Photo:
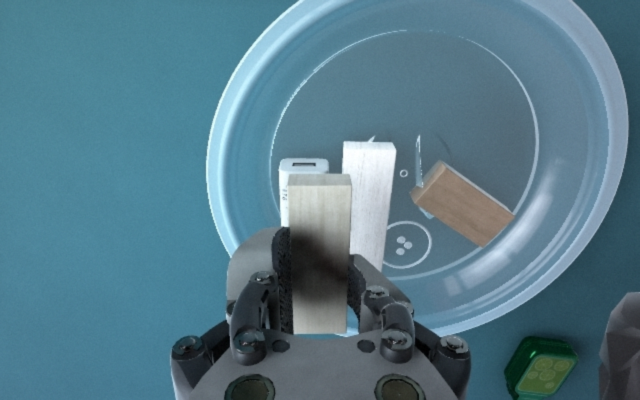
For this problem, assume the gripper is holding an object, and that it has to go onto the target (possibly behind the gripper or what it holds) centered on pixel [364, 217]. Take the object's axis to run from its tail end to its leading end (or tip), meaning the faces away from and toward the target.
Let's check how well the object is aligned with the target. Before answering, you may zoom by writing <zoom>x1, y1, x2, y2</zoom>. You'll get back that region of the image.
<zoom>150, 80, 470, 400</zoom>
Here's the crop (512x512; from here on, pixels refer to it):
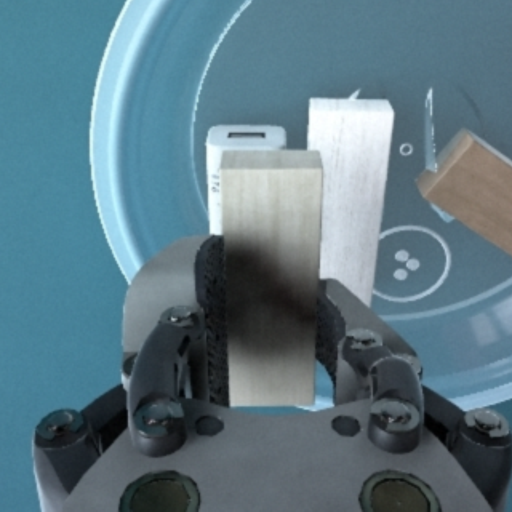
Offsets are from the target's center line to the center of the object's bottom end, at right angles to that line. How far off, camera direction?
4.8 mm too close to the camera.
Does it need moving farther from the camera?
Yes.
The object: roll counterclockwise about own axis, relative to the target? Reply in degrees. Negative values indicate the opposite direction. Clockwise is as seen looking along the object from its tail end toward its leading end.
1
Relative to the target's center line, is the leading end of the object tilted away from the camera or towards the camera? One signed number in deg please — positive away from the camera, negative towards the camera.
1
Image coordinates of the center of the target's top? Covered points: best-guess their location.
(343, 220)
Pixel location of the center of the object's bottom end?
(270, 274)
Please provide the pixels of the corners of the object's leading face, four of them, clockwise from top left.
(221, 149), (319, 149), (311, 376), (230, 377)
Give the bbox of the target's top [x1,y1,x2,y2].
[300, 109, 396, 313]
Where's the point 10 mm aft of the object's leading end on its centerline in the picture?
(271, 291)
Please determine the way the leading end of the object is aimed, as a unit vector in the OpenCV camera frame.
[-0.01, -0.44, 0.90]
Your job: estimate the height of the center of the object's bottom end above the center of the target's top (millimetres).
37.9
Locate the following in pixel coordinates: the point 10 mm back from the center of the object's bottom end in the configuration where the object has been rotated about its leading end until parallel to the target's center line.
(271, 292)
